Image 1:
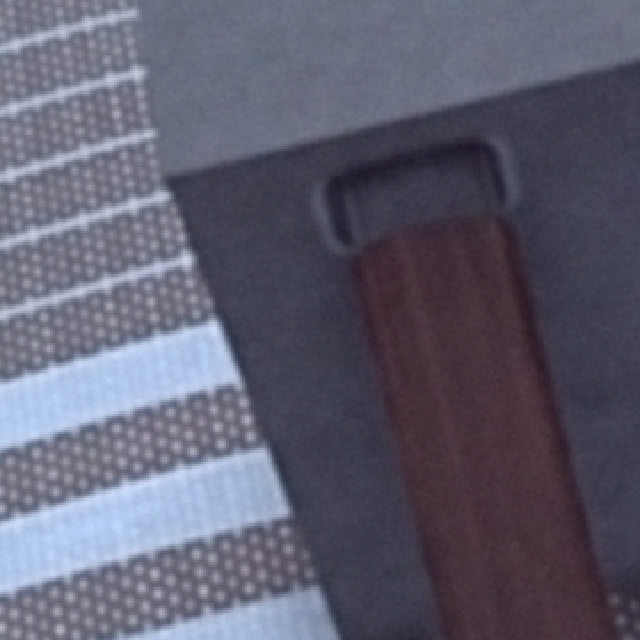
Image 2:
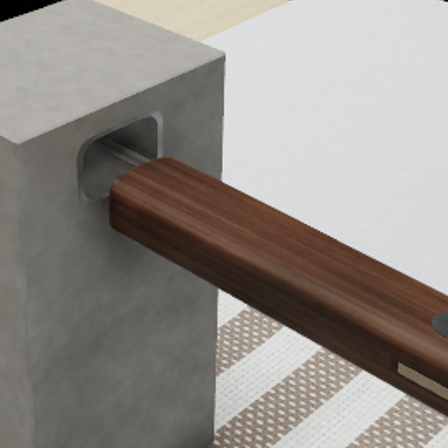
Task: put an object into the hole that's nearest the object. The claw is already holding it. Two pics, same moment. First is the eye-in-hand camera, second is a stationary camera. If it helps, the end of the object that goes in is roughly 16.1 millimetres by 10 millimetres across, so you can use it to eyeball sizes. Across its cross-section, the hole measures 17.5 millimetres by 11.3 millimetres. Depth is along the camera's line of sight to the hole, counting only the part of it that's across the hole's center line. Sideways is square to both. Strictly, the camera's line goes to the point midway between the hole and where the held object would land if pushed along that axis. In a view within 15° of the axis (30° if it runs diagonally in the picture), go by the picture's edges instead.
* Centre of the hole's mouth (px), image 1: (415, 194)
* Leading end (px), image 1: (432, 248)
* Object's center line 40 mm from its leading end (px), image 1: (517, 591)
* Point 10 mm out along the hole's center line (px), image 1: (434, 272)
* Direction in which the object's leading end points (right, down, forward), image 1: [-0.20, -0.74, 0.64]
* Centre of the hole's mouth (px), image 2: (121, 156)
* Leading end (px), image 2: (134, 187)
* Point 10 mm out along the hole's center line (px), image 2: (162, 178)
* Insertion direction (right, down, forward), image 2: [-0.66, -0.30, 0.69]
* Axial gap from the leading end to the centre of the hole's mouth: 3 mm
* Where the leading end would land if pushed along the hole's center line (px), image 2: (123, 181)
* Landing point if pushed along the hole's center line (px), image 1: (427, 227)
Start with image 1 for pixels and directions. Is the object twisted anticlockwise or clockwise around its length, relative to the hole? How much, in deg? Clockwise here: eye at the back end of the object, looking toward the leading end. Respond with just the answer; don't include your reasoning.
Clockwise, 1 degree
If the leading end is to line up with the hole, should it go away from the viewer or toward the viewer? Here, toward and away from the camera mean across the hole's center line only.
Toward
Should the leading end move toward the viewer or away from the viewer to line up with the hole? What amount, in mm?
Toward, 5 mm
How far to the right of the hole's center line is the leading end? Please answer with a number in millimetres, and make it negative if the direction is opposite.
0
